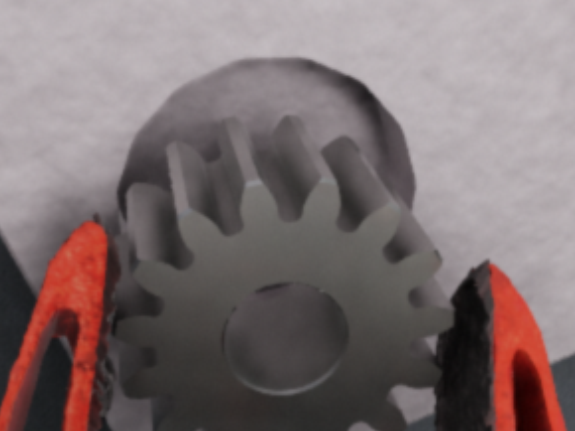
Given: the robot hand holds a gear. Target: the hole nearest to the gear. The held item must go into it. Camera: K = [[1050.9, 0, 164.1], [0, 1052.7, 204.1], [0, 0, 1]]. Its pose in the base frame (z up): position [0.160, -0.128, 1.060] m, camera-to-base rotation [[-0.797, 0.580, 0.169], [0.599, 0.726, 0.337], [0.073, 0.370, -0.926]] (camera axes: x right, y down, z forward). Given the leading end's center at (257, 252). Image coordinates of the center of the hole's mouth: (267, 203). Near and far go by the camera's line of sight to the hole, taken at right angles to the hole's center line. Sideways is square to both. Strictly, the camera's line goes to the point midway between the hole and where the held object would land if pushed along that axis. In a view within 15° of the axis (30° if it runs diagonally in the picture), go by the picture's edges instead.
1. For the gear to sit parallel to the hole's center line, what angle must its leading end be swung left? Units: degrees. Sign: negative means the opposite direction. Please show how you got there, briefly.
Leading end at (257, 252)
20 mm back along its center line: (278, 318)
If it were straight, that would be at (281, 317)
The difference has a component of 3.3 px left
At about 7.87 px/mm, that's 3.3 / 7.87 = 0.4 mm
Its tail end leans asin(0.4 / 20) = 1° that way, so its leading end points right
Answer: 1
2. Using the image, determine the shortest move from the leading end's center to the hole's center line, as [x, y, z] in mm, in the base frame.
[-4.7, -1.8, 0.0]
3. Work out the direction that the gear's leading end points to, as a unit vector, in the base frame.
[-0.02, 0.01, -1.00]
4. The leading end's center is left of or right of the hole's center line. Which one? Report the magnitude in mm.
left, 4.1 mm
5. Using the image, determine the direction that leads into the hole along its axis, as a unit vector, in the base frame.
[0.00, 0.00, -1.00]
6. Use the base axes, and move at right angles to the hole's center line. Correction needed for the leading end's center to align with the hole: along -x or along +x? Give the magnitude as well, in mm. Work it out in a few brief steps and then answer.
Move right ≈ 4.1 mm, along [-0.97, 0.25, 0.00]
Move farther from the camera ≈ -3.0 mm, along [0.25, 0.97, 0.00]
x: 4.1 × -0.97 + -3.0 × 0.25 = -4.7 mm
Answer: -x, 4.7 mm
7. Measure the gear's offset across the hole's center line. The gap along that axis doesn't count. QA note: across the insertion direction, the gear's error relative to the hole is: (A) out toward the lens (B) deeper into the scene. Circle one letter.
B
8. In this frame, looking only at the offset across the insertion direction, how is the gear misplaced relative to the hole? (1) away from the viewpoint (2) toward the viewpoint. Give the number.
1
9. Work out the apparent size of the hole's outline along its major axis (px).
301 px
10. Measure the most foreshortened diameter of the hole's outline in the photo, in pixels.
274 px
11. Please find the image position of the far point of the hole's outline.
(316, 325)
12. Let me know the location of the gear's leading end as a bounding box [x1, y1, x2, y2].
[111, 113, 400, 379]
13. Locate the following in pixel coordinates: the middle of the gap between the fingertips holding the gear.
(279, 256)
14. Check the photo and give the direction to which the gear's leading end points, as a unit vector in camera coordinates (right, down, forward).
[-0.05, -0.38, 0.92]
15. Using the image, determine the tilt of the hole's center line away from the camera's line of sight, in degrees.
24°
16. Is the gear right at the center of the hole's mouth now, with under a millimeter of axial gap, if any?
no
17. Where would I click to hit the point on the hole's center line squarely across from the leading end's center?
(276, 225)
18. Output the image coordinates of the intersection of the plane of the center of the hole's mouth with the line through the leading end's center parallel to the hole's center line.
(248, 230)
